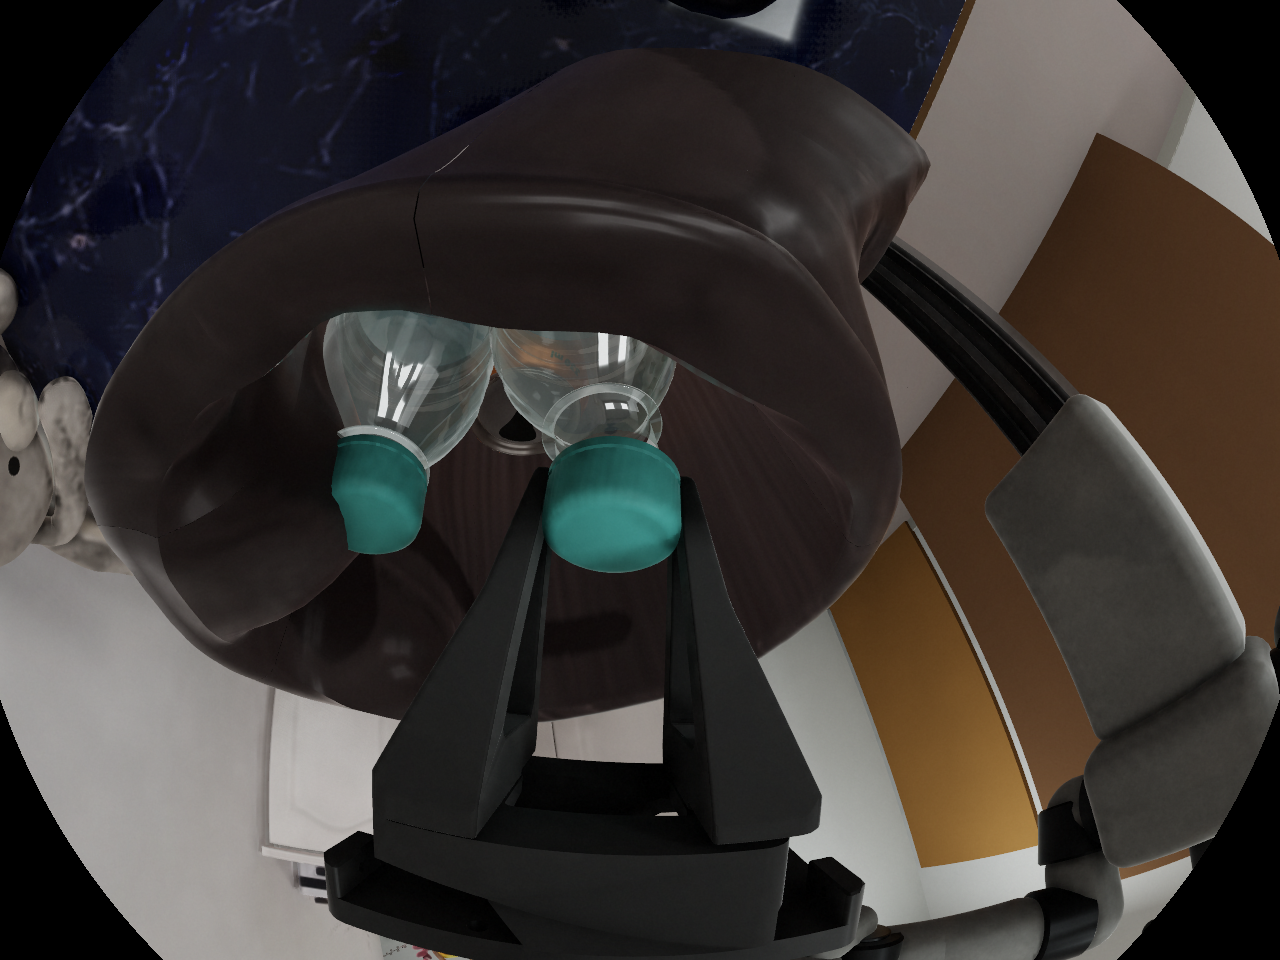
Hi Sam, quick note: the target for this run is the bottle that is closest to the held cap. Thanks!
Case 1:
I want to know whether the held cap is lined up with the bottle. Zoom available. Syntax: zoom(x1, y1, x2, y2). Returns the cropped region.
zoom(470, 340, 720, 590)
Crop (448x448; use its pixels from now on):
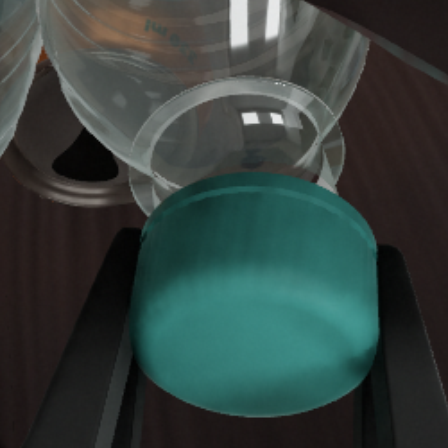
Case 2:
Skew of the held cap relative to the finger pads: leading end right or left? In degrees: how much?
0°
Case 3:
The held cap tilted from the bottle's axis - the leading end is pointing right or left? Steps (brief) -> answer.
Leading end at (258, 256)
10 mm back along its center line: (254, 317)
If it were straight, that would be at (271, 316)
The difference has a component of 16.3 px left
At about 8.02 px/mm, that's 16.3 / 8.02 = 2.0 mm
Its tail end leans asin(2.0 / 10) = 12° that way, so its leading end points right
=> Right
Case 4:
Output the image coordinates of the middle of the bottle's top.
(238, 170)
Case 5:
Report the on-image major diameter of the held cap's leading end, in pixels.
237 px
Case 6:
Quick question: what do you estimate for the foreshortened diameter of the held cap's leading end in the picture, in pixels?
154 px
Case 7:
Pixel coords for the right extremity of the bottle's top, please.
(346, 148)
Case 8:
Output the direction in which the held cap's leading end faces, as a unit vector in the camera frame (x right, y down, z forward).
[0.01, -0.76, 0.65]
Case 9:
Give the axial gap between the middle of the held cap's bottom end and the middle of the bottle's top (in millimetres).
17.1 mm
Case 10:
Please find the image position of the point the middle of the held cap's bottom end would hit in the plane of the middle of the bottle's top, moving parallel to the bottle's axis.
(239, 168)
